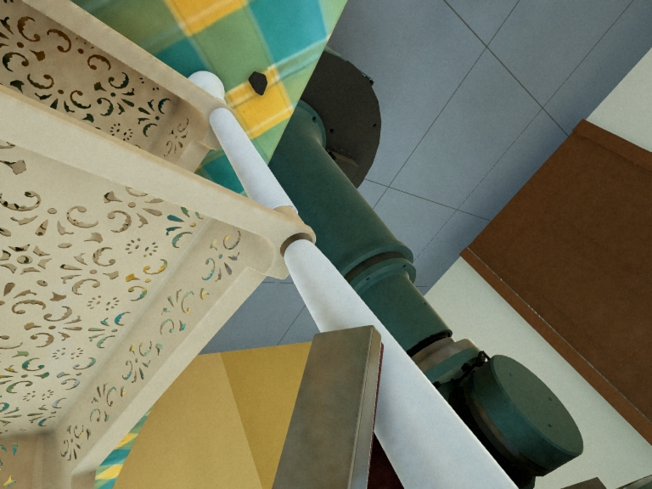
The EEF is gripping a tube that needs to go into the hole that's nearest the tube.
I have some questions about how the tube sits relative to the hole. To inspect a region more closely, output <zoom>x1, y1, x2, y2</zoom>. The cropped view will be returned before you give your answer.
<zoom>210, 200, 400, 390</zoom>
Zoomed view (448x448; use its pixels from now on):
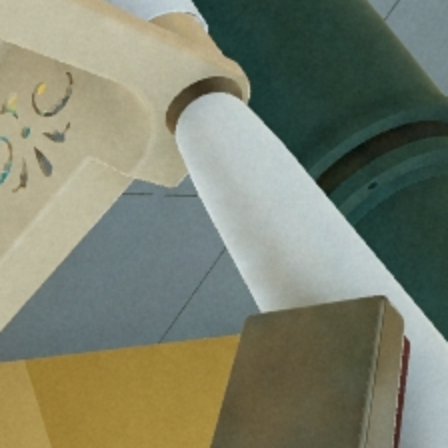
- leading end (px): (213, 128)
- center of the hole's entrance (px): (204, 108)
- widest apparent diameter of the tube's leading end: 80 px
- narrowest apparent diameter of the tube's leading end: 68 px
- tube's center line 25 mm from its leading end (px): (256, 192)
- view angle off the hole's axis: 51°
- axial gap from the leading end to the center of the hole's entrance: 5 mm
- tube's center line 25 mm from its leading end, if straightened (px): (271, 226)
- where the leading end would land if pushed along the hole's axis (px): (202, 110)
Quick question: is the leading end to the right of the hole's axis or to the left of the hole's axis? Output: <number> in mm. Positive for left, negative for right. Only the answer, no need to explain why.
0
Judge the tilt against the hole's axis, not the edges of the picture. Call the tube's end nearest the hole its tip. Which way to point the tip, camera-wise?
Toward the camera.
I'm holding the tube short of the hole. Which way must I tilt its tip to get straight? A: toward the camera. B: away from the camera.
A
